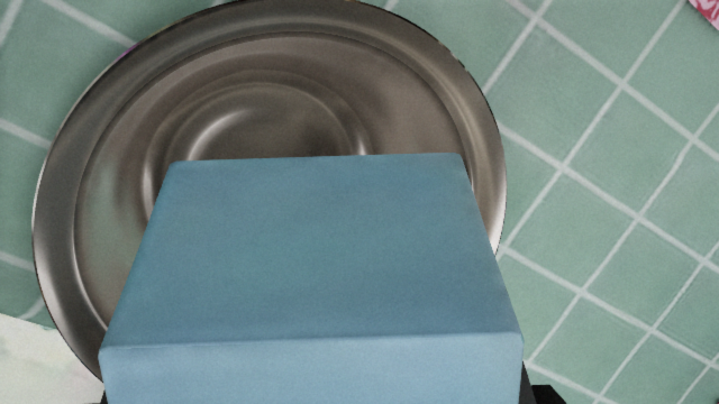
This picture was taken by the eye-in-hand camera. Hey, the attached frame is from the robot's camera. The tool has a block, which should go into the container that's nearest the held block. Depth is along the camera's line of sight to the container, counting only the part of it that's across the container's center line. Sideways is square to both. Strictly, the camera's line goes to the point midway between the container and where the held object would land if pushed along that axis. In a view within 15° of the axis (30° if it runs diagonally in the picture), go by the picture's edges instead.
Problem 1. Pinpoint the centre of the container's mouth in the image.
[290, 238]
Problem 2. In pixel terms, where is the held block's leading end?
[320, 281]
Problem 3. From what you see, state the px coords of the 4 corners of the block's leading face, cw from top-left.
[166, 159], [462, 150], [450, 385], [200, 394]
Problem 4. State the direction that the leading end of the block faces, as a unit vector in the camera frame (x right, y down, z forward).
[-0.04, -0.47, 0.88]
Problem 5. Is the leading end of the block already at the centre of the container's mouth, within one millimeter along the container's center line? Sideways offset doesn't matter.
No
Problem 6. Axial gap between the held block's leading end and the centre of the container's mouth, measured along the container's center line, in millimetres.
26 mm
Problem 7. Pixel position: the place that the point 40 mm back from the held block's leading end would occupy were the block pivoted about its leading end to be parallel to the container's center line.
[371, 378]
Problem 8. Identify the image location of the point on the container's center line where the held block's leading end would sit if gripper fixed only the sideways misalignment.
[314, 285]
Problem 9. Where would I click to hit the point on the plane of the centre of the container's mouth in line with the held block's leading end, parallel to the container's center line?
[296, 234]
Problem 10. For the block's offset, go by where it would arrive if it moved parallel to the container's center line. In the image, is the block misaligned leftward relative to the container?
No
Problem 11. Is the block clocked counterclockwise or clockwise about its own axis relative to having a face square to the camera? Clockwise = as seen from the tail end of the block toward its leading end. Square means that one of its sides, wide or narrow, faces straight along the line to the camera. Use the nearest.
Counterclockwise
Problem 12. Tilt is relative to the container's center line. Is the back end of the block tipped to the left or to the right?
left
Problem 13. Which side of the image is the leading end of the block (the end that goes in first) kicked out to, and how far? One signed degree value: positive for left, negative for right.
-15.3°
